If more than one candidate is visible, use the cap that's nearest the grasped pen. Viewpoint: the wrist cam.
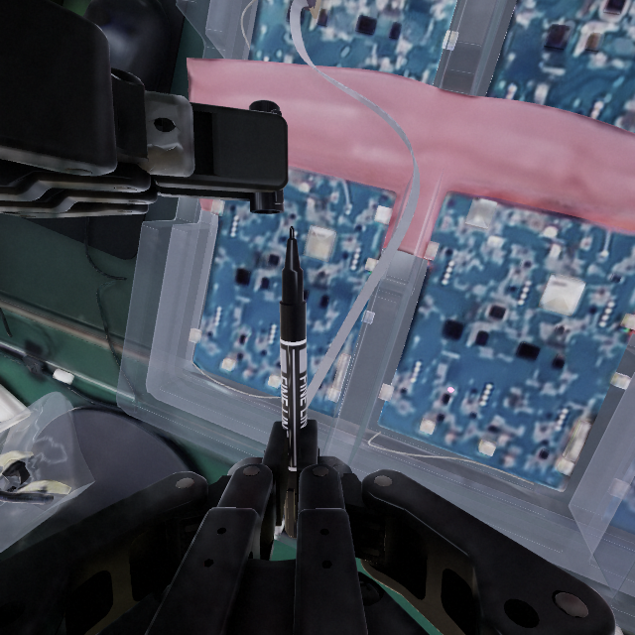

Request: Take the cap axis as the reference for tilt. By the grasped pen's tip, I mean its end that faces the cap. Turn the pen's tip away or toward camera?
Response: away
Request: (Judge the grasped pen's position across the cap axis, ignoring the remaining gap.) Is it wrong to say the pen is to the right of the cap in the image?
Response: No
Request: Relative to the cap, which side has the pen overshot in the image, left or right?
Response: Right
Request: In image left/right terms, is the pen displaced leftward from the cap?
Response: No
